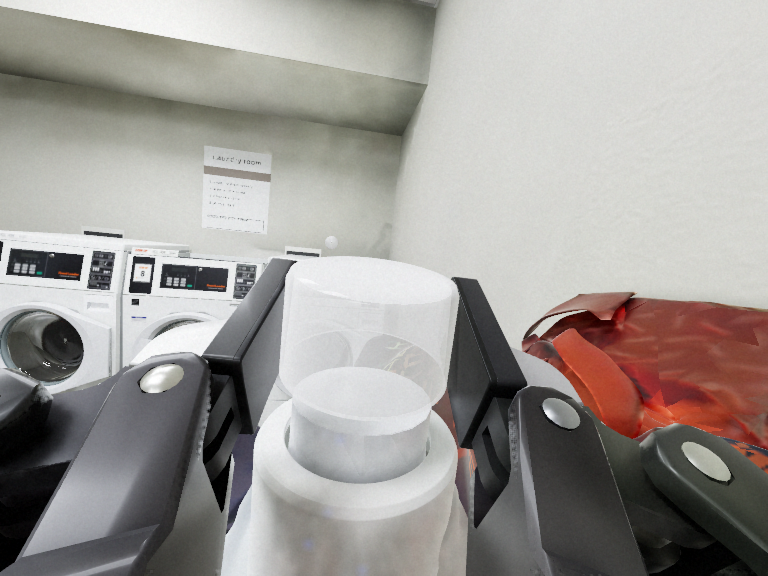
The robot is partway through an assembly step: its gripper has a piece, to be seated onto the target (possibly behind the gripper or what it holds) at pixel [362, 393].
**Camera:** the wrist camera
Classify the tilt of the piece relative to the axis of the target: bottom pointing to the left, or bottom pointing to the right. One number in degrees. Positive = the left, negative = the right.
1
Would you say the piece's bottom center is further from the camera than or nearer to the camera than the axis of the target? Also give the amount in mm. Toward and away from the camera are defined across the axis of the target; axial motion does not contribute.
nearer, 3 mm
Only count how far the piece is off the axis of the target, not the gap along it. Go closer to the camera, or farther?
Farther.
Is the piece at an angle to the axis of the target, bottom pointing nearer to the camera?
no
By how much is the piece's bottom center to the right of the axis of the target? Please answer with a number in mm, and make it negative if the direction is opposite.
0
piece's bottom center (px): (365, 363)
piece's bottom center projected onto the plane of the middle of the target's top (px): (361, 398)
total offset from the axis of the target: 3 mm
